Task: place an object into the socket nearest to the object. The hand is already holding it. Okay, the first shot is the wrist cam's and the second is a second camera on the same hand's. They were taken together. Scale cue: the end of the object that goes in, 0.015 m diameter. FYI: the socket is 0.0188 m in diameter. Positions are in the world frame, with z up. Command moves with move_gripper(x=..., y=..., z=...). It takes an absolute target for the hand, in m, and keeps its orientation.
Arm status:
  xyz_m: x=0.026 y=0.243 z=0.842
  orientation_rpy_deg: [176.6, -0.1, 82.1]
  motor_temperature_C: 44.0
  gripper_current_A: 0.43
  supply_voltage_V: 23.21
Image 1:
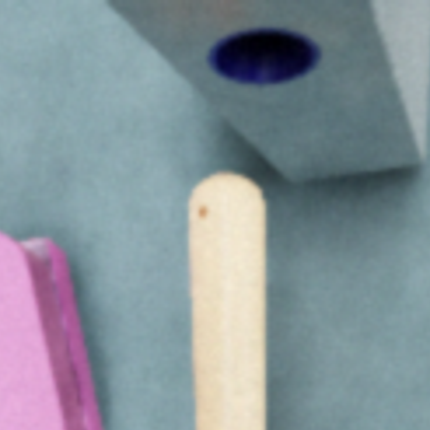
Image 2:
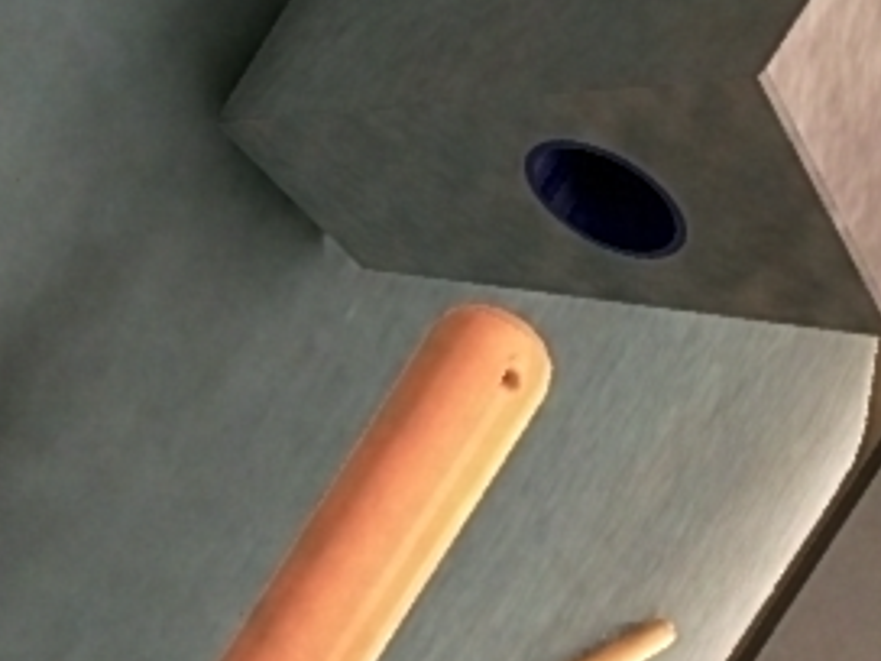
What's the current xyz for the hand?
x=0.026 y=0.243 z=0.842

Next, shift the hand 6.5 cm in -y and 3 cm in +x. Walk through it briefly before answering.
Now at x=0.026 y=0.243 z=0.842
Move by x=0.030 y=-0.065 z=0.000
x: 0.026 + 0.030 = 0.056
y: 0.243 - 0.065 = 0.178
z: 0.842 + 0.000 = 0.842
Answer: move_gripper(x=0.056, y=0.178, z=0.842)

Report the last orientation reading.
[176.6, -0.1, 82.1]
